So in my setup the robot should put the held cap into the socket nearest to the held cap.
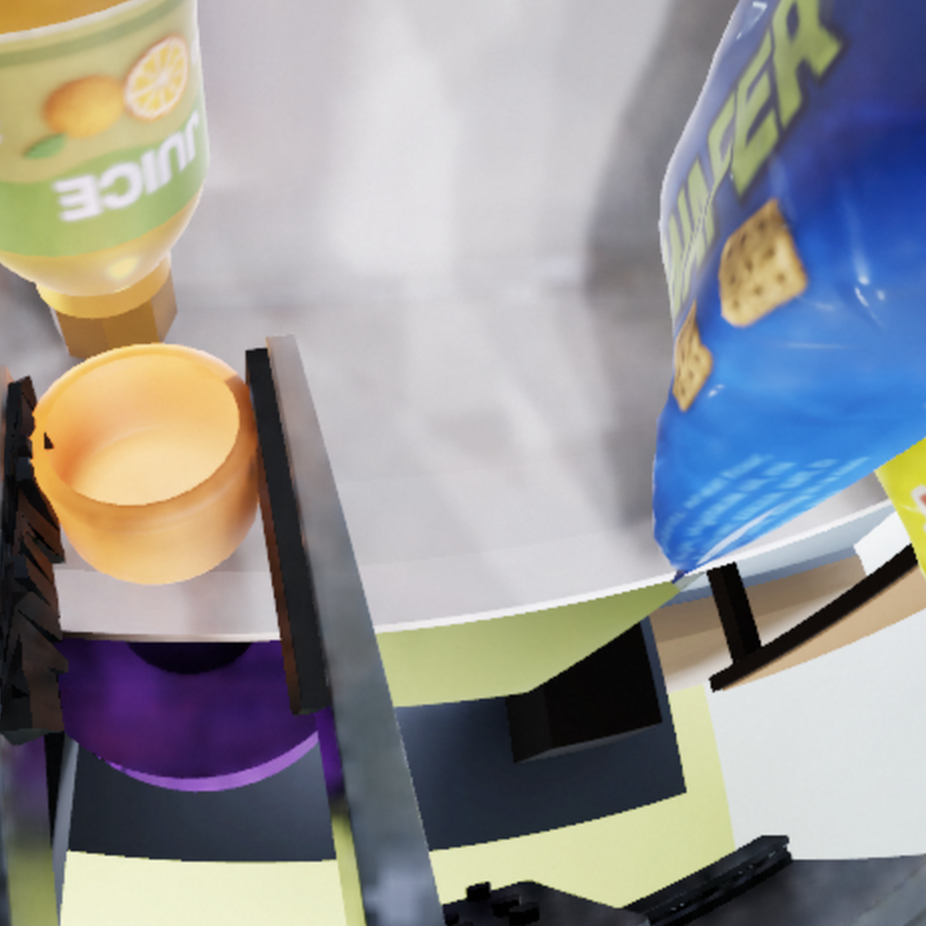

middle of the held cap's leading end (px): (160, 503)
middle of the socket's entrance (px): (189, 604)
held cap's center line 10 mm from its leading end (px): (150, 464)
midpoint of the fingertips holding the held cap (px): (142, 392)
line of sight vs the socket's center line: 20.1°
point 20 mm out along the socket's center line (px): (180, 570)
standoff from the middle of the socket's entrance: 53.4 mm
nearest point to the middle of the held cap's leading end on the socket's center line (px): (160, 489)
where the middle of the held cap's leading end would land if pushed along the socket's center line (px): (190, 614)
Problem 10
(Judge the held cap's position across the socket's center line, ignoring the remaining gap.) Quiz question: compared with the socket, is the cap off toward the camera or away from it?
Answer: Toward it
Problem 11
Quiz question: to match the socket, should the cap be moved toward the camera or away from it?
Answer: Away from it
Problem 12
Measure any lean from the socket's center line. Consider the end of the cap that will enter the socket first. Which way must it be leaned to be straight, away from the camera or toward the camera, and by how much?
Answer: Away from the camera, 6.7°
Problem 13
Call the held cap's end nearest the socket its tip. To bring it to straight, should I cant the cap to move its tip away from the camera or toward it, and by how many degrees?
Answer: Tip away from the camera, 6.7°
